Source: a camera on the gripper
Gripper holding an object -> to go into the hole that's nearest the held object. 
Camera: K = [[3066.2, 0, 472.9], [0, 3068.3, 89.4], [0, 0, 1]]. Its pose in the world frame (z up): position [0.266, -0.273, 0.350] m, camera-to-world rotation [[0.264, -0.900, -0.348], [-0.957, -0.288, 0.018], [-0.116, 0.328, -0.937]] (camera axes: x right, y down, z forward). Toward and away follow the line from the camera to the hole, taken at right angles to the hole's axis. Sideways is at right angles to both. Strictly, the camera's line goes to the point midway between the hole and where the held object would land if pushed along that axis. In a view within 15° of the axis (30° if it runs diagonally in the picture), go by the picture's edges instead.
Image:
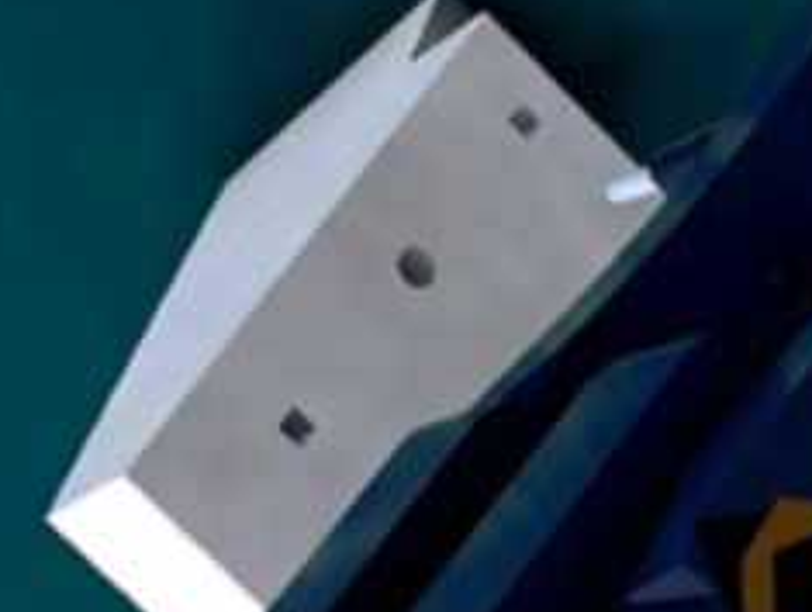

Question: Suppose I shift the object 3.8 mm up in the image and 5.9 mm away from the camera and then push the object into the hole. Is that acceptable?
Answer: No. Tilt the object's rear end 3° up in the image and 10° away from the camera, pivoting on its leading end. Then make that move, and slide it straight in.
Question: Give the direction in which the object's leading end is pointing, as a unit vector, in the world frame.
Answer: [-0.63, 0.36, -0.69]
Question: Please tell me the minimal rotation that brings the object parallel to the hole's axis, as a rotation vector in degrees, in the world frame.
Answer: [6, 9, 0]
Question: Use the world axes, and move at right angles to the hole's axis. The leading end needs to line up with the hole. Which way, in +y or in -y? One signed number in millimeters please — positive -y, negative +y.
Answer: 0.4
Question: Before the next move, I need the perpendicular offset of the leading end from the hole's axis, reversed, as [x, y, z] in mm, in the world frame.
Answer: [4.0, -0.4, -5.7]
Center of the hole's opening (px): (416, 267)
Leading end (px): (617, 192)
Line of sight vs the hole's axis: 37°
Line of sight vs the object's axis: 31°
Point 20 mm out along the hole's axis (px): (515, 208)
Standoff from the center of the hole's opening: 42.0 mm
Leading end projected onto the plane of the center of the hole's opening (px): (396, 319)
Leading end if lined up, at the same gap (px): (636, 136)
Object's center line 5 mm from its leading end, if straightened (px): (646, 175)
